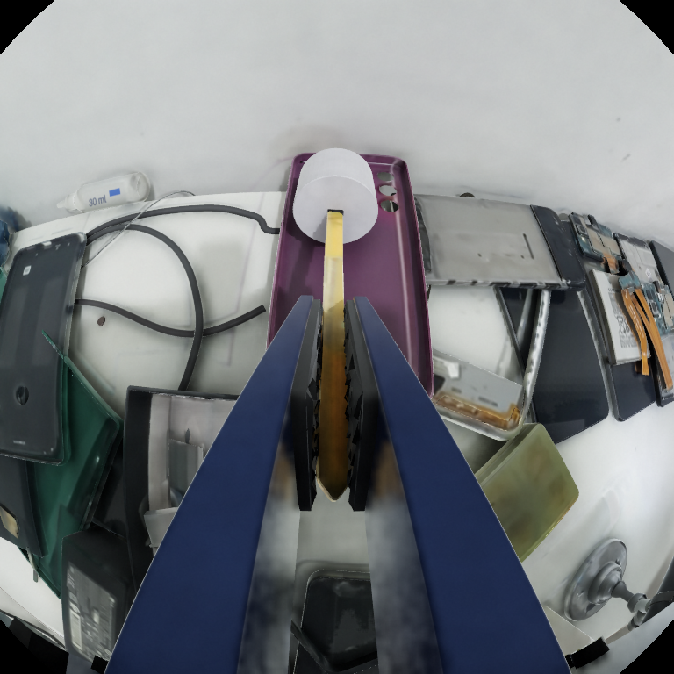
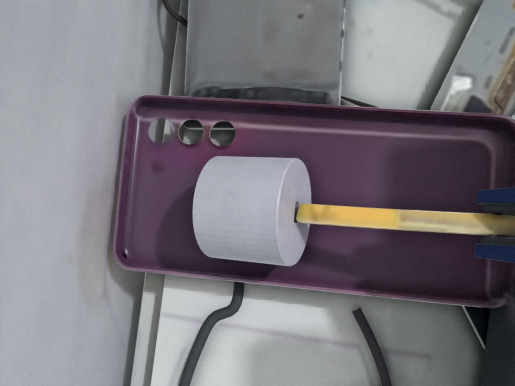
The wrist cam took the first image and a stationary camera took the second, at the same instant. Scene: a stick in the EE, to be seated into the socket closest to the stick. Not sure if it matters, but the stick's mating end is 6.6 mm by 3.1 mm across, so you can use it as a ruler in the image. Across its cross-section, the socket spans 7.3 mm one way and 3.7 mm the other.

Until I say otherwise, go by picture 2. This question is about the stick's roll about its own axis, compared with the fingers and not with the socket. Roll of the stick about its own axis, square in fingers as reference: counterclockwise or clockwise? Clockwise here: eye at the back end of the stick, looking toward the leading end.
clockwise
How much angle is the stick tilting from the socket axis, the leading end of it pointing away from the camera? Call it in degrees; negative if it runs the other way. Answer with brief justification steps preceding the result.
If it were straight, the stick would be seen about 72° from end-on
It's seen about 66° from end-on
Its back end leans 72 - 66 = 6° closer to the camera, so its leading end points farther from the camera
=> 6
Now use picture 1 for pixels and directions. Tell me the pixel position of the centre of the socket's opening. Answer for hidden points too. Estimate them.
[335, 212]
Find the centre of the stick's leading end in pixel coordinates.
[334, 214]
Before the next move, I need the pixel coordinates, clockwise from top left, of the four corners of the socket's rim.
[327, 209], [344, 209], [343, 216], [326, 215]
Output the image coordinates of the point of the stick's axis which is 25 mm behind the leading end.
[334, 245]
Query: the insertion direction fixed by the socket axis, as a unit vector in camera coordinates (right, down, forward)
[0.01, -0.85, 0.53]
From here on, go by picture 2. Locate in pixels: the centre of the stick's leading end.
[297, 213]
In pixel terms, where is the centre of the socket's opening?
[296, 212]
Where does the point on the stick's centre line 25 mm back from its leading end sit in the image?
[368, 217]
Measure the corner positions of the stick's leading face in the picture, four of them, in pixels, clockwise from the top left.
[297, 203], [300, 205], [298, 223], [295, 221]
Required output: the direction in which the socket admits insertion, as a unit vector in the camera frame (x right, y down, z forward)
[-0.92, -0.05, 0.38]
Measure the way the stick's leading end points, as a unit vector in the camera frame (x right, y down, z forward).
[-0.87, -0.04, 0.48]
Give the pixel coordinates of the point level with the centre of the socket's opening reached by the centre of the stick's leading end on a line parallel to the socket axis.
[296, 213]
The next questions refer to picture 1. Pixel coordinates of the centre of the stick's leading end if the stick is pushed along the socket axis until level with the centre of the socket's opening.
[334, 213]
